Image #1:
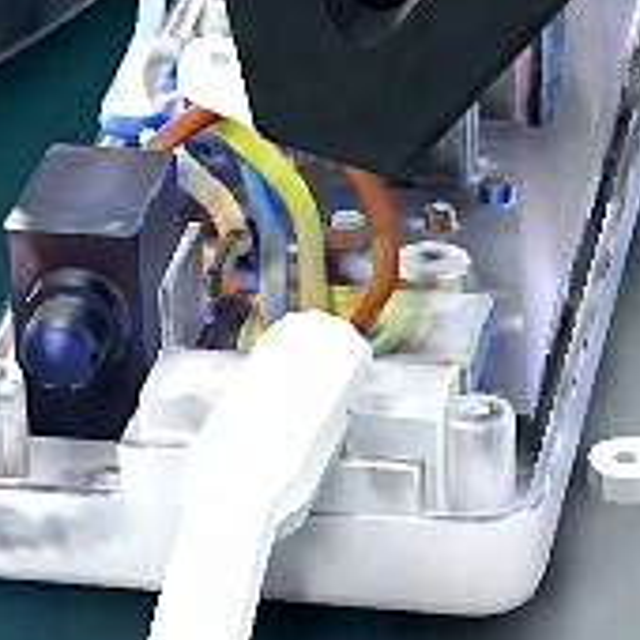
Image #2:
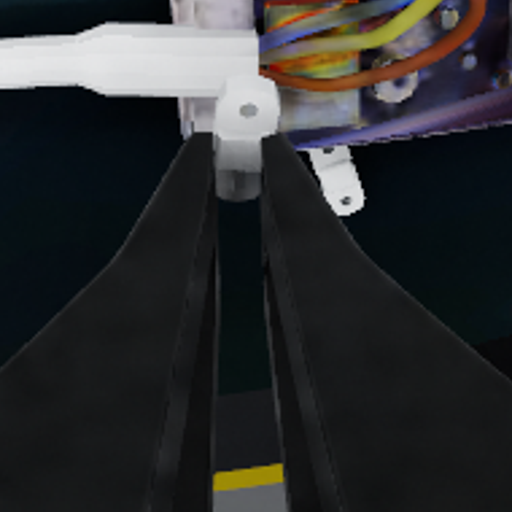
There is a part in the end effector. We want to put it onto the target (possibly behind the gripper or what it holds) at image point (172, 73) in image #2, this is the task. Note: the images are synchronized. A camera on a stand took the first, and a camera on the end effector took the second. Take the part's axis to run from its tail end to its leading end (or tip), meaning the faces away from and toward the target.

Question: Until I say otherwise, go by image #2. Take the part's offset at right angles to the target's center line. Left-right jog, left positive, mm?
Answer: 8.9 mm
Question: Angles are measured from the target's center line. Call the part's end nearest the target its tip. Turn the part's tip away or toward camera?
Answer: away
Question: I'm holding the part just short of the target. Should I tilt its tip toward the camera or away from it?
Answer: Away from the camera.
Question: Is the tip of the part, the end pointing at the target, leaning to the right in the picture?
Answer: Yes
